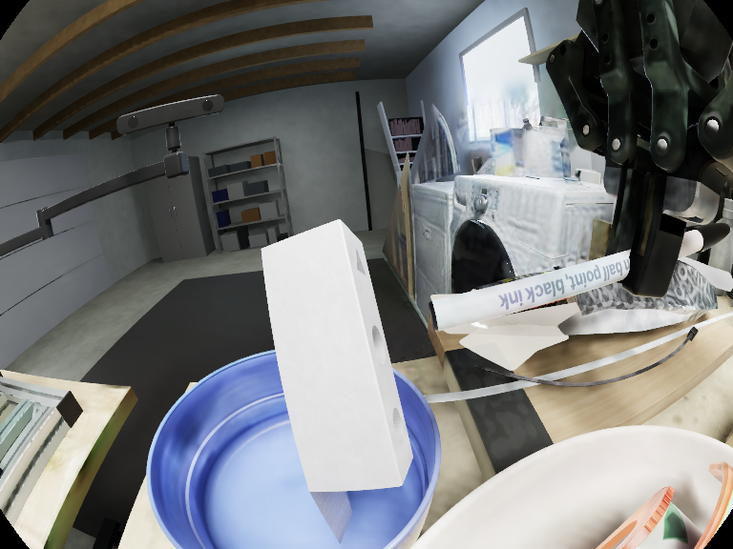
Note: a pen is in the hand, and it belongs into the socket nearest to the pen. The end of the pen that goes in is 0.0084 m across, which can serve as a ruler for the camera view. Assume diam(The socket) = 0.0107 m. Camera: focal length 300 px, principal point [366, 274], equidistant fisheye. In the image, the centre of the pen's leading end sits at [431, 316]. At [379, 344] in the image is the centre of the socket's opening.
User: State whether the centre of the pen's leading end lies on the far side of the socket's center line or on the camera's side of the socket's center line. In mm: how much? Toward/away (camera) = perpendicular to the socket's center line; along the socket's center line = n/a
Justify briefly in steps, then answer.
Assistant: Leading end at [431, 316], socket at [379, 344]
Gap along the axis ≈ 15.3 mm
Pushed straight in, it lands at [377, 331]
Its miss has a component of 1.4 px away from the camera
Scale that way ≈ 0.84 px/mm
Offset = 1.4 / 0.84 = 1.7 mm
Final answer: 1.7 mm to the far side
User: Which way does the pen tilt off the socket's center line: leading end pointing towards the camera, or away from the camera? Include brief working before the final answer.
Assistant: If it were straight, the pen would be seen about 88° from end-on
It's seen about 93° from end-on
Its tail end leans 93 - 88 = 5° away from the camera, so its leading end points towards the camera
Final answer: Towards
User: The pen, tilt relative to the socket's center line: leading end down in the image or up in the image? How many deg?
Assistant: 3° up
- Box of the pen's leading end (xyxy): [427, 301, 434, 332]
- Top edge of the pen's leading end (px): [427, 301]
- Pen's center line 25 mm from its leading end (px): [517, 295]
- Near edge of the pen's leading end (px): [432, 316]
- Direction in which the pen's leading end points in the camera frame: [-0.97, 0.22, 0.12]
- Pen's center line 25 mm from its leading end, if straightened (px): [518, 289]
